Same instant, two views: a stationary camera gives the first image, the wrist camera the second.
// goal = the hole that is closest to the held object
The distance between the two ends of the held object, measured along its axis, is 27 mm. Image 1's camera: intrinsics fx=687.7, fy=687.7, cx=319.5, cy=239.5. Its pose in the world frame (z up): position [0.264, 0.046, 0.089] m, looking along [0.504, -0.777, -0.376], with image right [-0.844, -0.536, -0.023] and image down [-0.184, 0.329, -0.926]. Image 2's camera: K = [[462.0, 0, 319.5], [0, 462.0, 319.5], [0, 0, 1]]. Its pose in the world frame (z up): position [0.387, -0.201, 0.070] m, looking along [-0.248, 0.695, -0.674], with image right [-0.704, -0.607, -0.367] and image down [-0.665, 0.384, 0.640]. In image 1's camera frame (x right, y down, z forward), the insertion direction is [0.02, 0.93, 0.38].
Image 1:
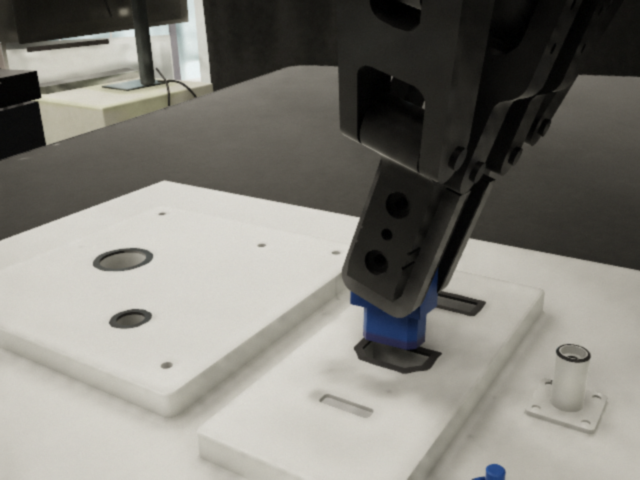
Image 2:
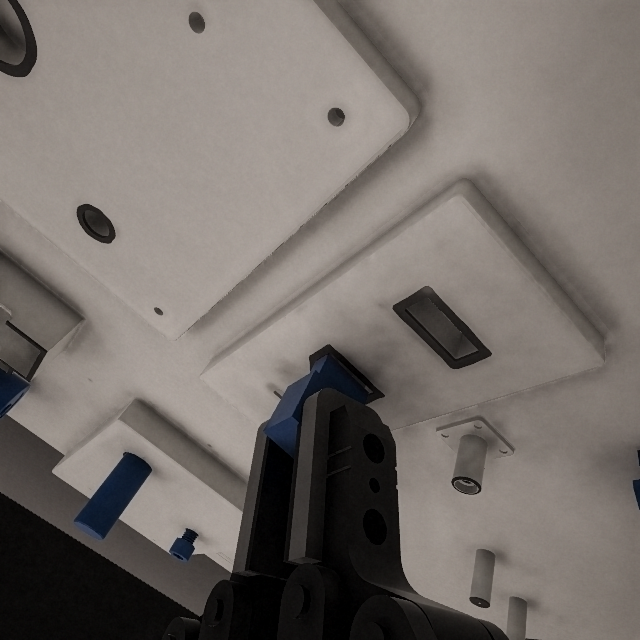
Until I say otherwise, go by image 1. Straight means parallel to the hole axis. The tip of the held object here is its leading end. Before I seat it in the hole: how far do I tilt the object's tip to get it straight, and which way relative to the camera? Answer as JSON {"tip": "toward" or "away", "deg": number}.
{"tip": "away", "deg": 7}
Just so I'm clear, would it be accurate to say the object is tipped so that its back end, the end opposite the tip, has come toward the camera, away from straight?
No
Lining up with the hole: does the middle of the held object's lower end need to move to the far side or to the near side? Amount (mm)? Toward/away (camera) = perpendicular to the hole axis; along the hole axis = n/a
3 mm to the near side
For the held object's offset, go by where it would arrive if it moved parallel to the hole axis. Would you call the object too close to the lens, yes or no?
No
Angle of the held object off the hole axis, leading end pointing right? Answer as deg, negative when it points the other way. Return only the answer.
-1
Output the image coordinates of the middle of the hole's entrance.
(392, 353)
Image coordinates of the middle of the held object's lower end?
(392, 339)
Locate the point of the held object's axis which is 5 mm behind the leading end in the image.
(392, 323)
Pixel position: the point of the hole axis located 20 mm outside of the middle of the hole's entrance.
(394, 289)
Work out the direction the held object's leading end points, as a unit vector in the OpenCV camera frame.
[0.00, 0.96, 0.27]
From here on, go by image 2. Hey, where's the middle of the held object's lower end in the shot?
(340, 378)
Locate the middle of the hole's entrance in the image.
(341, 377)
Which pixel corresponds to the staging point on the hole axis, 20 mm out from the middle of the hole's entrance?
(315, 432)
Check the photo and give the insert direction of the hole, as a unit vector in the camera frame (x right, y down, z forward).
[0.37, -0.64, 0.67]
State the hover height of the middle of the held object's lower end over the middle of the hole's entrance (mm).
3
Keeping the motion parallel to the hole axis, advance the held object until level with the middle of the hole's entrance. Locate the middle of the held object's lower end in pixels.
(343, 371)
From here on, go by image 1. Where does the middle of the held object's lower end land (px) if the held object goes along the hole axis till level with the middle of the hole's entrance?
(391, 348)
